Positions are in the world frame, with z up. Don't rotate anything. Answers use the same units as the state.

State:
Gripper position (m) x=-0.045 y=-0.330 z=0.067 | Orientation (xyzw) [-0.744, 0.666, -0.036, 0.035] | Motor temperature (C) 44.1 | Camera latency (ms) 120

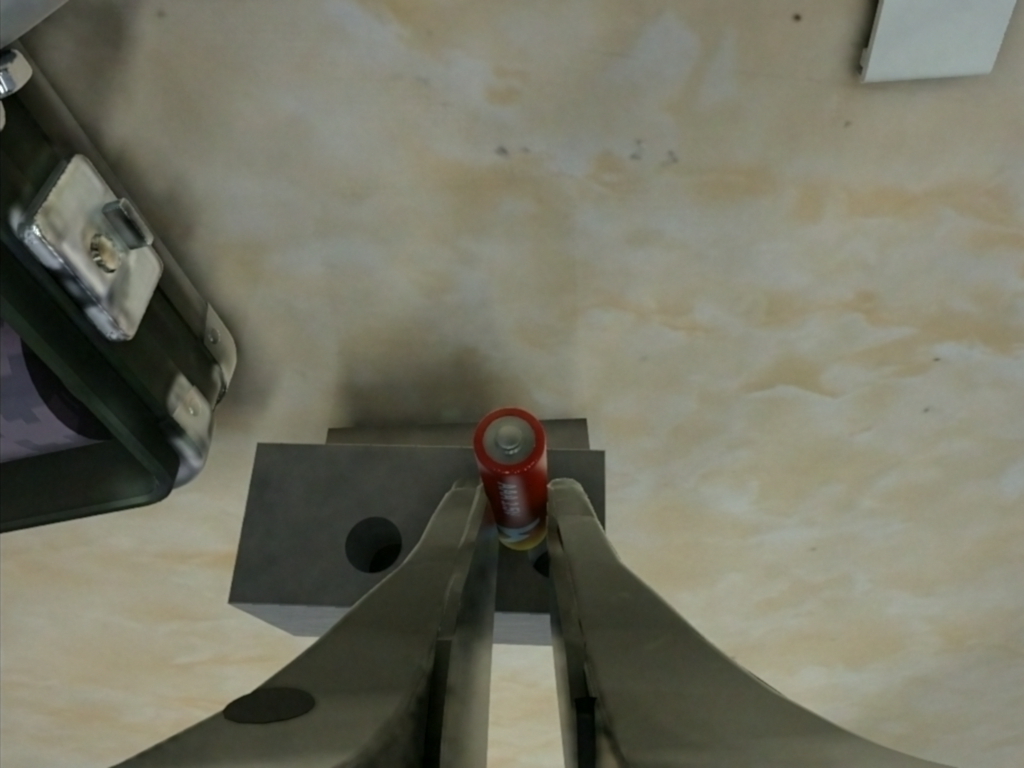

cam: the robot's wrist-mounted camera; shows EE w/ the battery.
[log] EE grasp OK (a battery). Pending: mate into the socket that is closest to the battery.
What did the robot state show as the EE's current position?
x=-0.045 y=-0.330 z=0.067
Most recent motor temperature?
44.1 C
